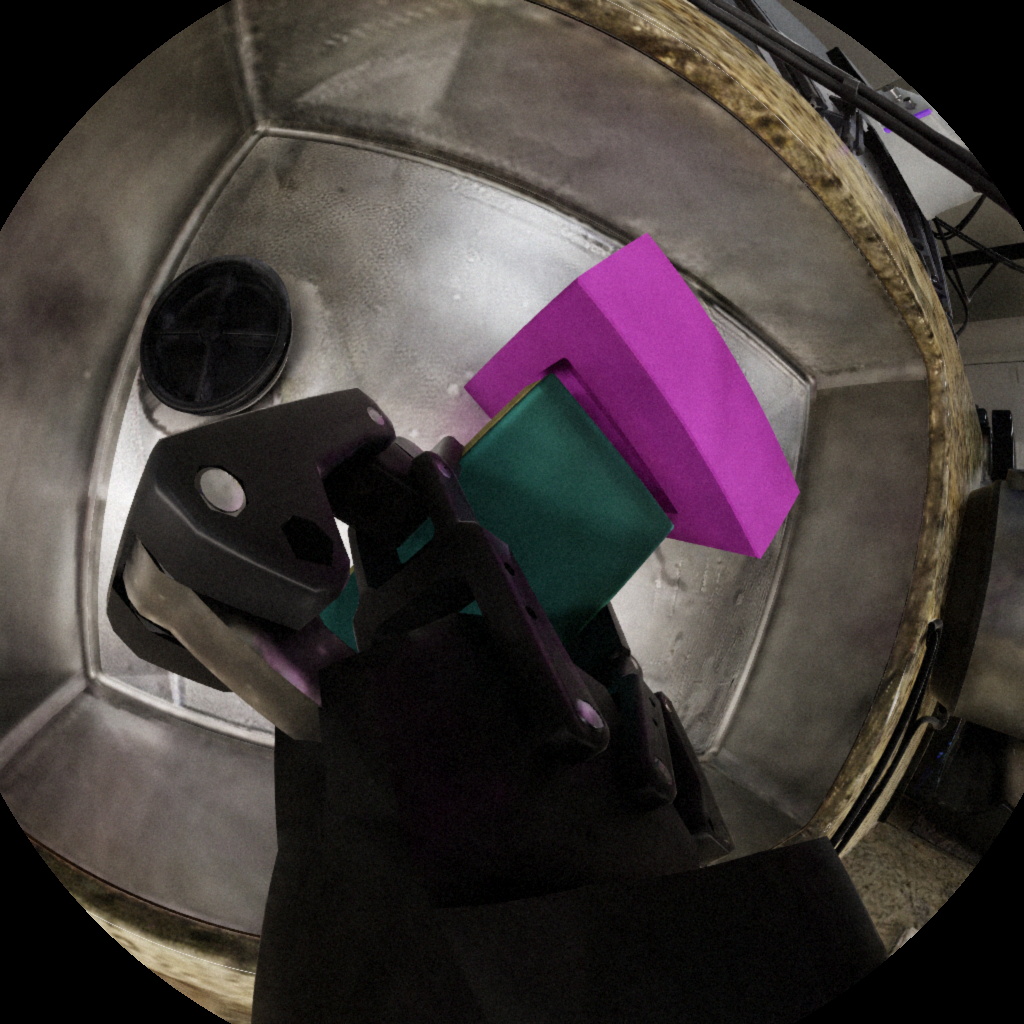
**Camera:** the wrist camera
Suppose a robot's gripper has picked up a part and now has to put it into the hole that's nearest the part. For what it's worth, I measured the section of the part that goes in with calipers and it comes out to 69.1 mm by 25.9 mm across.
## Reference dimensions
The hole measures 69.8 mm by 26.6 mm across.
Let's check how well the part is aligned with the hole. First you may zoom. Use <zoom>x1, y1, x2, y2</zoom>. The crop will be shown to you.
<zoom>460, 320, 760, 620</zoom>
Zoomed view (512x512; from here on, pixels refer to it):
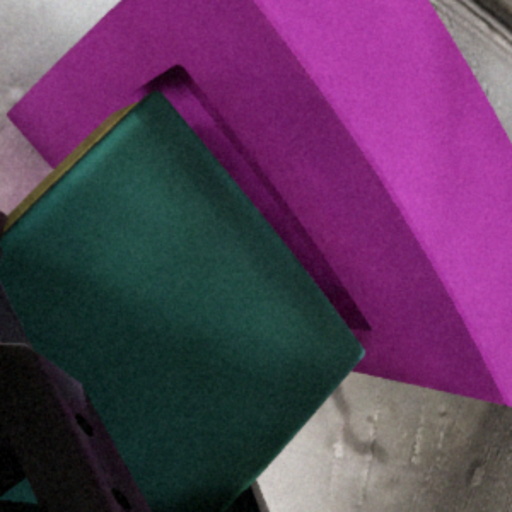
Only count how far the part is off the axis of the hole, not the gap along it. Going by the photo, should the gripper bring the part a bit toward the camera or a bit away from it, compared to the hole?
A bit away from the camera, 5.1 mm.
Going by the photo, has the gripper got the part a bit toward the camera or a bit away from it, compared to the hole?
A bit toward the camera, 5.1 mm.
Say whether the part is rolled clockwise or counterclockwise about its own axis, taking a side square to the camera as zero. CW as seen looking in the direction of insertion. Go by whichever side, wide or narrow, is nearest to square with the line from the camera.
Clockwise
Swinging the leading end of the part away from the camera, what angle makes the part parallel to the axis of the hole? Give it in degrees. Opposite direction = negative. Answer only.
6
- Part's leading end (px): (246, 226)
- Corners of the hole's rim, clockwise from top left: (126, 94), (179, 62), (376, 332), (304, 322)
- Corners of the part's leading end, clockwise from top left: (115, 107), (160, 86), (373, 351), (307, 330)
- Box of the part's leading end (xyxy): [115, 86, 373, 351]
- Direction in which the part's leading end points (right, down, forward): [0.69, -0.72, 0.07]
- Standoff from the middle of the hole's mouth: 6.3 mm
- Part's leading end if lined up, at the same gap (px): (235, 229)
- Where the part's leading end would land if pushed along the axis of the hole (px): (265, 206)
